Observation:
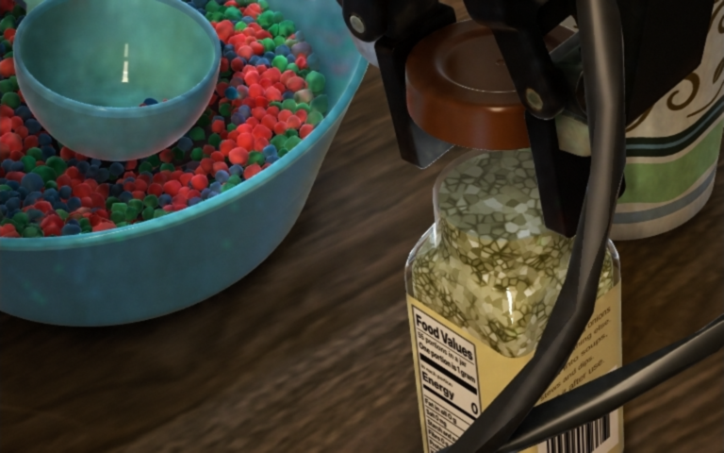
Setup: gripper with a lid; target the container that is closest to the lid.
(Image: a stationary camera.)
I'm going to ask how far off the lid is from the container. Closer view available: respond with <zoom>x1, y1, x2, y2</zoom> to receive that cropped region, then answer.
<zoom>320, 10, 700, 390</zoom>
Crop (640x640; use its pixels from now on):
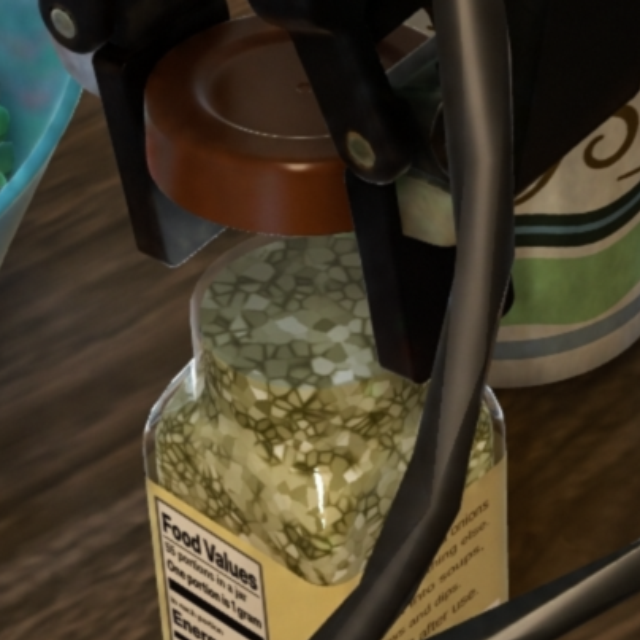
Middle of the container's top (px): (315, 303)
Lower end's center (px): (306, 154)
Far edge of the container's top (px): (309, 221)
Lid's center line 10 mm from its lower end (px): (304, 92)
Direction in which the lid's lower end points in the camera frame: [0.06, 0.83, 0.56]
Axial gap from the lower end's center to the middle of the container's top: 29 mm
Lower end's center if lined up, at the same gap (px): (304, 149)
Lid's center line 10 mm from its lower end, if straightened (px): (302, 98)
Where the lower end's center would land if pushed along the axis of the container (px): (317, 309)
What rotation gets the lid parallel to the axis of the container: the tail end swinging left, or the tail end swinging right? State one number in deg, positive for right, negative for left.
-2
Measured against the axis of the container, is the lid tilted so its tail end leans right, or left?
Right
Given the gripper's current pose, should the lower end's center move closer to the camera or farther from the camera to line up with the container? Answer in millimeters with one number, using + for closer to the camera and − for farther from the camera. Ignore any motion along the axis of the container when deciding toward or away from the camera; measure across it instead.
-1
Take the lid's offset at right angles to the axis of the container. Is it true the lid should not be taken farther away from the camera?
No
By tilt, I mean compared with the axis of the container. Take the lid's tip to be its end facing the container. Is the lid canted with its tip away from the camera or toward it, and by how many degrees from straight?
Tip toward the camera, 8°
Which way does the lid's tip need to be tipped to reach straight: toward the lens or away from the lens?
Away from the lens, by 8°.
